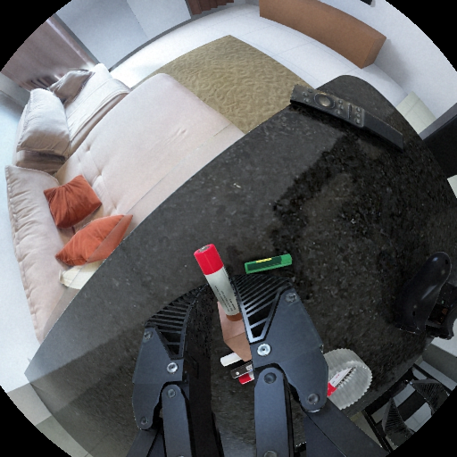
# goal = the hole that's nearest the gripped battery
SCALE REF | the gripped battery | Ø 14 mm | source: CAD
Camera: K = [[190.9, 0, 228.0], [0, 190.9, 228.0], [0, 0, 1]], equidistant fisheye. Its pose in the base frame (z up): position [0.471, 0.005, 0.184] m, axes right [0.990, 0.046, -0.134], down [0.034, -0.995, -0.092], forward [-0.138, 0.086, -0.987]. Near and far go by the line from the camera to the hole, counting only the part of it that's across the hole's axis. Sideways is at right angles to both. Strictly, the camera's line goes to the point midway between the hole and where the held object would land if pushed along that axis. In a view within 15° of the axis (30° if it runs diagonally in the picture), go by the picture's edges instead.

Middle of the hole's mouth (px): (238, 310)
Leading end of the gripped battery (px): (234, 309)
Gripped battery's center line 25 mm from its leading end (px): (219, 280)
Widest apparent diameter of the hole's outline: 28 px
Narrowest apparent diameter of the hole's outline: 18 px
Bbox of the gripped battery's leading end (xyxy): [225, 302, 243, 315]
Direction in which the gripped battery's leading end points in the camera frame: [0.40, 0.90, 0.18]
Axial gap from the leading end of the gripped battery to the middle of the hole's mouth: 2 mm
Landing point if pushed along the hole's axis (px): (235, 310)

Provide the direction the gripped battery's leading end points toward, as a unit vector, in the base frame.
[0.40, -0.86, -0.31]

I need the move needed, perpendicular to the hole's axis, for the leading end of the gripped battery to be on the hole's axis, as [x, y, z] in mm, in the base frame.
[2.1, 0.6, 1.0]

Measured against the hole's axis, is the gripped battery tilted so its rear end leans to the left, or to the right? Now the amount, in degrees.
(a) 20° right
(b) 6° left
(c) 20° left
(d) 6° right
d

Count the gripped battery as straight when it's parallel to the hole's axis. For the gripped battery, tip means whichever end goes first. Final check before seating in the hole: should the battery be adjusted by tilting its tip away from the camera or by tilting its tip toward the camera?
It should be adjusted by tilting its tip 8° away from the camera.

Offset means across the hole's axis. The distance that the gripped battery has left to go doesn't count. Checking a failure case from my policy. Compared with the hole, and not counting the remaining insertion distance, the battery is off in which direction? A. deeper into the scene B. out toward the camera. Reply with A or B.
A

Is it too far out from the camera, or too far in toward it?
Too far out from the camera, 2 mm.

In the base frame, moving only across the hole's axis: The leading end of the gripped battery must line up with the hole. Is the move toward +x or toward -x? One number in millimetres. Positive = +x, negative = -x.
2
